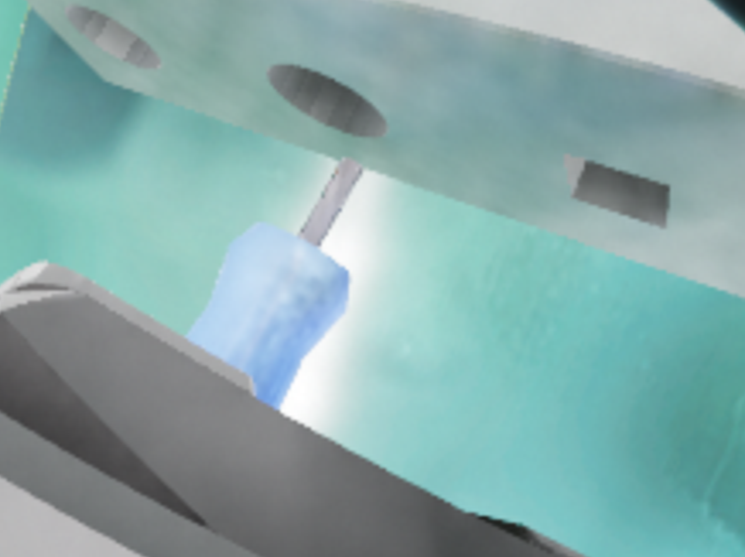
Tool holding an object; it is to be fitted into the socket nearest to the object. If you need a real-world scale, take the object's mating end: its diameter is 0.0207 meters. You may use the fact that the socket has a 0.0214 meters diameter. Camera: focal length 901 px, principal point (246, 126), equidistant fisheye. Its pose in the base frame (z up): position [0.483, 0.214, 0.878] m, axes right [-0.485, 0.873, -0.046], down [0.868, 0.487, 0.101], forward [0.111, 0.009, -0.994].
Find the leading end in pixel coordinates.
(353, 163)
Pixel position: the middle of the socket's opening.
(326, 102)
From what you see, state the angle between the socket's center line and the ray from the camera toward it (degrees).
71
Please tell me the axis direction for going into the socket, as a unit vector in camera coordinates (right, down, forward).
[0.47, -0.84, 0.27]
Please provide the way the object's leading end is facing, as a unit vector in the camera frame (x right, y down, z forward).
[0.50, -0.83, 0.25]
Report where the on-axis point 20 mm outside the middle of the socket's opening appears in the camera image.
(268, 212)
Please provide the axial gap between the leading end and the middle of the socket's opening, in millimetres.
6.4
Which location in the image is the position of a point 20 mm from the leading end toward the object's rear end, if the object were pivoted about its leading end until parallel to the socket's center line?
(295, 275)
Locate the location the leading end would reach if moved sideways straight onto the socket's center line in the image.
(308, 136)
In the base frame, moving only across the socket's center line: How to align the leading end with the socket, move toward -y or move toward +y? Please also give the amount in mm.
8.4 mm -y
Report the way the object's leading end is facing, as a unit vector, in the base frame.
[-0.93, 0.04, -0.35]
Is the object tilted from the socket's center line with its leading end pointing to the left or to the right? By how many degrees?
2° right
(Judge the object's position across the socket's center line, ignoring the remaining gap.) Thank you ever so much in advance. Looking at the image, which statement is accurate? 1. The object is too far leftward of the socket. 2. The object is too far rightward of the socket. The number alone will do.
2
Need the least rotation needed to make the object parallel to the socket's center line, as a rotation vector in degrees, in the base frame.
[-1, -1, 2]
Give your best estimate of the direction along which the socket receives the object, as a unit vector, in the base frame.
[-0.93, 0.00, -0.37]
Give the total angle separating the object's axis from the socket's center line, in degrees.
3
